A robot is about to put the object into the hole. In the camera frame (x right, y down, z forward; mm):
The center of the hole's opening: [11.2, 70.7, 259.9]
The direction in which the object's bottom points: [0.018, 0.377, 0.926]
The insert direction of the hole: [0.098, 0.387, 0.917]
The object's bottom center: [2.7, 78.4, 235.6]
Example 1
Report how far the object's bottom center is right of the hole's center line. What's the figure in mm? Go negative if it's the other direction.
-6.5

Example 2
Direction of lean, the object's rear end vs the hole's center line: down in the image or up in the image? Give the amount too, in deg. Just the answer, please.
down, 1°

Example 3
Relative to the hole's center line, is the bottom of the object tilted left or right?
left

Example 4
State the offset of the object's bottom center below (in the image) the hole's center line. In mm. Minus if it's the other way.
+16.5
